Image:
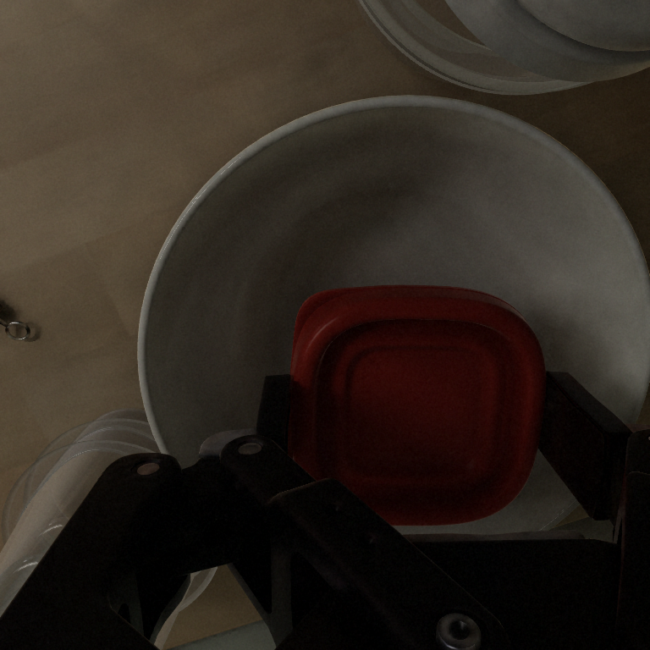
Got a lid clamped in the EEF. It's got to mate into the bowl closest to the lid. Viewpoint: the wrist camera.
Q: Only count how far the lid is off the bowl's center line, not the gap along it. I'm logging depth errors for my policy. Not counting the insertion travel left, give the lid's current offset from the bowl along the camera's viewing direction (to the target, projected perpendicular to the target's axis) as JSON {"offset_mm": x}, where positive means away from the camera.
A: {"offset_mm": 7.1}
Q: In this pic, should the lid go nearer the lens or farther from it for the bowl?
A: Nearer
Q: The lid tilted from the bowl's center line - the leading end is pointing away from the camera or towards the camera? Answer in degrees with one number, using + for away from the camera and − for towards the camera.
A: -1
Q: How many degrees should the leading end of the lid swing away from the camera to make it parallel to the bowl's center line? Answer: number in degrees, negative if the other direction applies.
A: 1
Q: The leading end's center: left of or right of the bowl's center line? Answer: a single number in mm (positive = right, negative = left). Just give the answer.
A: 0.4
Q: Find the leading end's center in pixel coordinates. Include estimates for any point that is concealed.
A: (407, 398)
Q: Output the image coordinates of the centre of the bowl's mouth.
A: (397, 373)
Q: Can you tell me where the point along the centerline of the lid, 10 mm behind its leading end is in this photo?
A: (414, 415)
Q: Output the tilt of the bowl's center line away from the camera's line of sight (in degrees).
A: 23°
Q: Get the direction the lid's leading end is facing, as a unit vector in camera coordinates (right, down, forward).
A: [-0.03, -0.31, 0.95]
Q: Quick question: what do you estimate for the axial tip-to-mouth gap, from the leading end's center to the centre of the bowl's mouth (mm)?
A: 2.9 mm
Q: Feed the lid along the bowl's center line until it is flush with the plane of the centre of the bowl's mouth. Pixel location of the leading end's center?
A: (406, 394)
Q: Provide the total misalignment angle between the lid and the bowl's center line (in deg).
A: 2°
